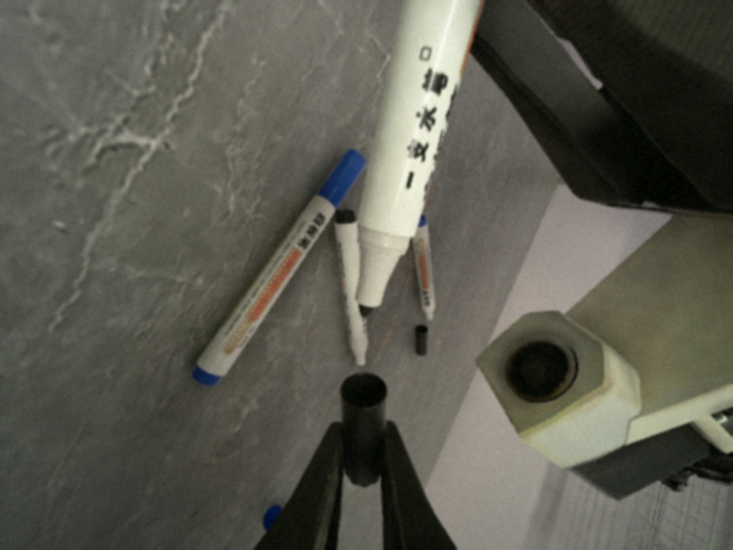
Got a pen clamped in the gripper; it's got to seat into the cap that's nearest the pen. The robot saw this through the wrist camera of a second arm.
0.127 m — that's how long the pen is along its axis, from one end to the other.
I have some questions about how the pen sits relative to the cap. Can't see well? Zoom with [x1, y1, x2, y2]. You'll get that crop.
[240, 190, 530, 480]
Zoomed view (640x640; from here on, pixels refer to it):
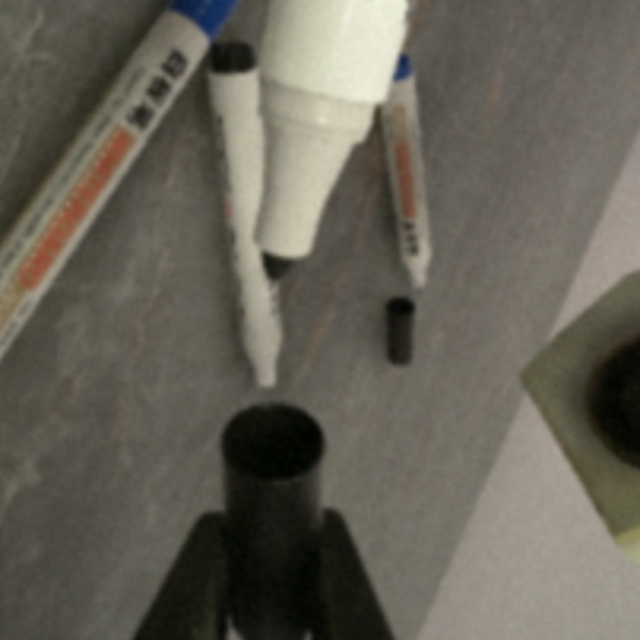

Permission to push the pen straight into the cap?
No. Swing the pen's tail end 12.6 degrees left, pivoting on its leading end. Then push it straight in.

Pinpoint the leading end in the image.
[272, 280]

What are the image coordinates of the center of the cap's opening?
[272, 439]

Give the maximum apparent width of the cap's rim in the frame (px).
92 px

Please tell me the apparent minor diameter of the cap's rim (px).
71 px

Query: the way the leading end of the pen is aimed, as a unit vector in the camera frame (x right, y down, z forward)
[-0.22, 0.91, 0.34]

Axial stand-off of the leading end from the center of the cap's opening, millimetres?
24.3 mm

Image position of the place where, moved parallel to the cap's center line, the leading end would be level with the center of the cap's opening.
[272, 439]

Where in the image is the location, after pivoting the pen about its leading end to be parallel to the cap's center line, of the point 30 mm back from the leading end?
[271, 15]
